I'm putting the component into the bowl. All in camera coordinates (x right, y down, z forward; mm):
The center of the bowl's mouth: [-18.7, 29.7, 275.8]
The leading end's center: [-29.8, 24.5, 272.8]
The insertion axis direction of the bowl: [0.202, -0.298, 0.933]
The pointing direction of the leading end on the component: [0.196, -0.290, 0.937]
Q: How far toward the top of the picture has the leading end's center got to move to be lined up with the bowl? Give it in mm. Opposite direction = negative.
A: -5.9
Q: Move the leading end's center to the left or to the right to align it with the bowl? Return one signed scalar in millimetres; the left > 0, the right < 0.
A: -10.6
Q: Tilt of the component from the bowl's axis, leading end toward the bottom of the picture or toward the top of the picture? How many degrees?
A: 0°
